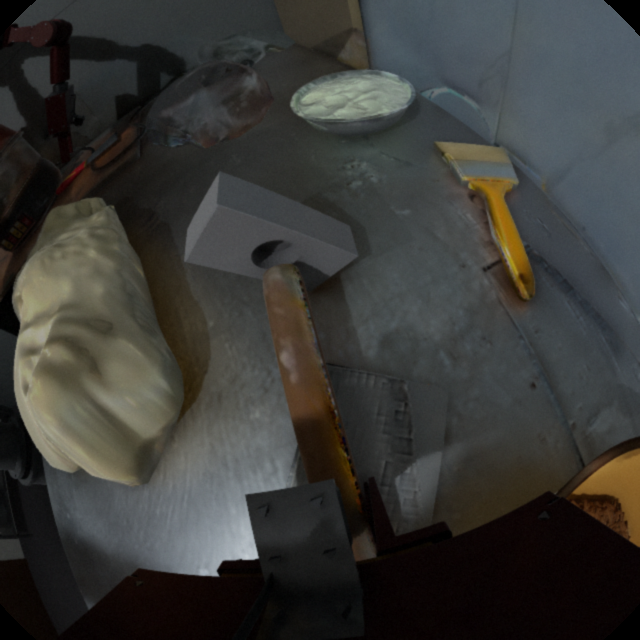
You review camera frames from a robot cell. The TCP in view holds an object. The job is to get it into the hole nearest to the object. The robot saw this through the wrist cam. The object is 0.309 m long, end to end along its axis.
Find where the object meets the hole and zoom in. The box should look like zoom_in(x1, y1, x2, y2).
zoom_in(180, 180, 420, 420)
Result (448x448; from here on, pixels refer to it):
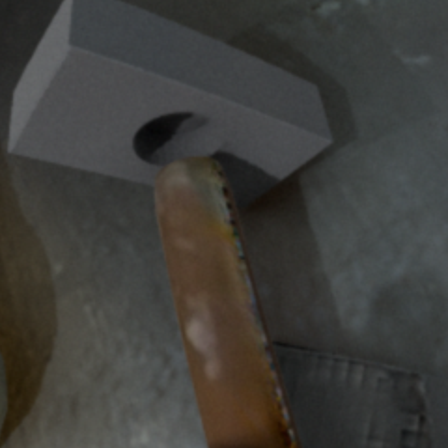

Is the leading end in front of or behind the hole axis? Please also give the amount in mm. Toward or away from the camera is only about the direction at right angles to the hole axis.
behind, 9 mm

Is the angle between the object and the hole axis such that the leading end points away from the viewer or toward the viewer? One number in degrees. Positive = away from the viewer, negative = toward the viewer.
-2

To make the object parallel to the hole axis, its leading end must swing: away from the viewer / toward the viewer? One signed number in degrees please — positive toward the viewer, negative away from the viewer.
-2

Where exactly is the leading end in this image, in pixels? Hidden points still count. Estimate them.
[187, 171]

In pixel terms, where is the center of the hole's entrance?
[178, 141]

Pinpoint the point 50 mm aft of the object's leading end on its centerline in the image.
[219, 301]

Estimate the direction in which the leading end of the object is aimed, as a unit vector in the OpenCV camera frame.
[-0.26, -0.90, 0.34]

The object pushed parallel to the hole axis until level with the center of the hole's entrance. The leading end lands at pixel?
[185, 156]
